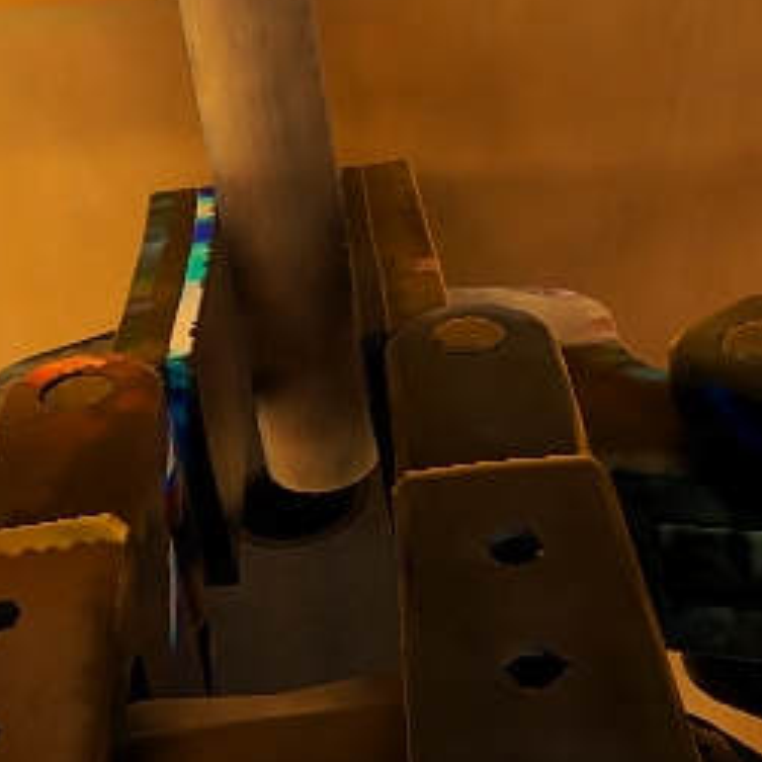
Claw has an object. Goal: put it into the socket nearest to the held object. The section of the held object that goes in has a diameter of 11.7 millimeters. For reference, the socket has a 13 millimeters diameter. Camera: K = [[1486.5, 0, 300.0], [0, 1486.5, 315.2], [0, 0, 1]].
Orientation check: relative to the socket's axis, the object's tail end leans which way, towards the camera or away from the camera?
away

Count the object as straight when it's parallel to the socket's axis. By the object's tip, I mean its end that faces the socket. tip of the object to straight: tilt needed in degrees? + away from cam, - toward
+1.7°

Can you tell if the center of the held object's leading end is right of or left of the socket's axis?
right

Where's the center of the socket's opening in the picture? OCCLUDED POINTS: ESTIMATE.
(296, 499)

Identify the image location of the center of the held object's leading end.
(323, 462)

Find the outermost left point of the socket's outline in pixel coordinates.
(235, 514)

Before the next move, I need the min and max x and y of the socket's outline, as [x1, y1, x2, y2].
[236, 461, 357, 539]

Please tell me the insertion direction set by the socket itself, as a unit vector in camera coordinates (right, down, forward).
[0.20, 0.85, 0.49]

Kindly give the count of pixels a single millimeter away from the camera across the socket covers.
5.7

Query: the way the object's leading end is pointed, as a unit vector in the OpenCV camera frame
[0.15, 0.88, 0.46]

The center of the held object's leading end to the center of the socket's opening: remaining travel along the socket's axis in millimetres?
3.8 mm

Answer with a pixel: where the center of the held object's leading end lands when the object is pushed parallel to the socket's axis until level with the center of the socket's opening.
(330, 492)
